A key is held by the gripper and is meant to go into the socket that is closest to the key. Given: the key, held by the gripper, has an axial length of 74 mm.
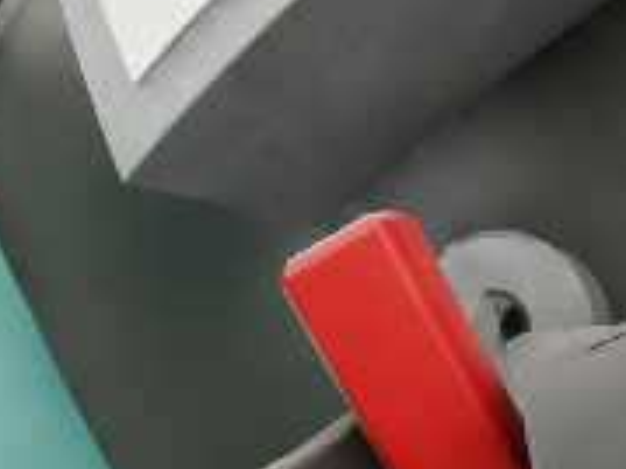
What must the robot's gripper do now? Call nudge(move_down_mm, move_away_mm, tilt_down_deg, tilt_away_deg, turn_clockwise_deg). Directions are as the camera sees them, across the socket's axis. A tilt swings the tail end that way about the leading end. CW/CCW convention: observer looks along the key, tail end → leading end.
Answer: nudge(3.1, -1.7, -10, 16, 0)
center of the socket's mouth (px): x=492, y=328
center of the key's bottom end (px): x=475, y=314
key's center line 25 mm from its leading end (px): x=467, y=338
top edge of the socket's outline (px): x=492, y=290
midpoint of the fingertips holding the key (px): x=454, y=394
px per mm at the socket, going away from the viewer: 4.3
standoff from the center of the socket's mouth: 6.0 mm
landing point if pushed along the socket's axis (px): x=485, y=314
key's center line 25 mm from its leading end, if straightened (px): x=428, y=312
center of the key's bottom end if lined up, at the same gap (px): x=483, y=328
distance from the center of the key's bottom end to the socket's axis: 3.5 mm
